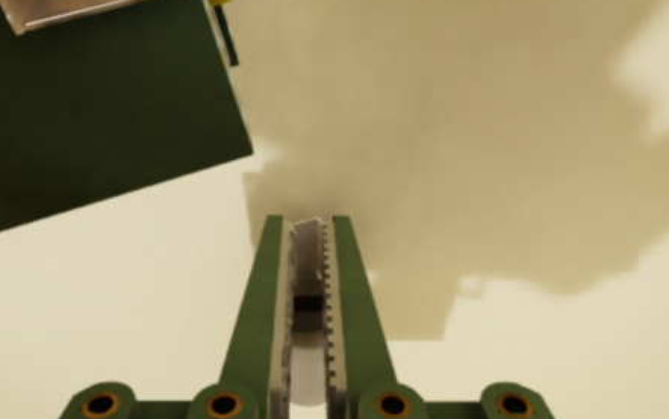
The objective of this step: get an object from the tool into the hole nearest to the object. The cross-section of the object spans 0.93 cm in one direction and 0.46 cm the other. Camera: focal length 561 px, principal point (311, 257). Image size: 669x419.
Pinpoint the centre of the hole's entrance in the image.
(305, 303)
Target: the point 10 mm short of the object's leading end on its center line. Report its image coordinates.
(306, 251)
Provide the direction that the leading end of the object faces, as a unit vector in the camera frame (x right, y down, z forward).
[-0.01, 0.77, 0.63]
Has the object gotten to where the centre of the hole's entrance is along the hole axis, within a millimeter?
No
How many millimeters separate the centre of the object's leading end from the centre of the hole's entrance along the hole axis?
3.3 mm
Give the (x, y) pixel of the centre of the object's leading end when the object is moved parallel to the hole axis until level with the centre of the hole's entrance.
(307, 284)
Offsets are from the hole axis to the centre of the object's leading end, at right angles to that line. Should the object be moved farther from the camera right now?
No
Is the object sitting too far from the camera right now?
Yes
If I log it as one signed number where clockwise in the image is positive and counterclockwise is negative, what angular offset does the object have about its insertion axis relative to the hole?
-24°
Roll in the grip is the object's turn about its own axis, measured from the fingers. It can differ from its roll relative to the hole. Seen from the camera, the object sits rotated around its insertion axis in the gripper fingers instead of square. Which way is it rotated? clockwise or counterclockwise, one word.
counterclockwise
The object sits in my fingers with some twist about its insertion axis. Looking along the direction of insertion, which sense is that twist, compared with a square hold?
Counterclockwise
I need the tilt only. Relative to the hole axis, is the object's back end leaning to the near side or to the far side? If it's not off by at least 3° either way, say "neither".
neither
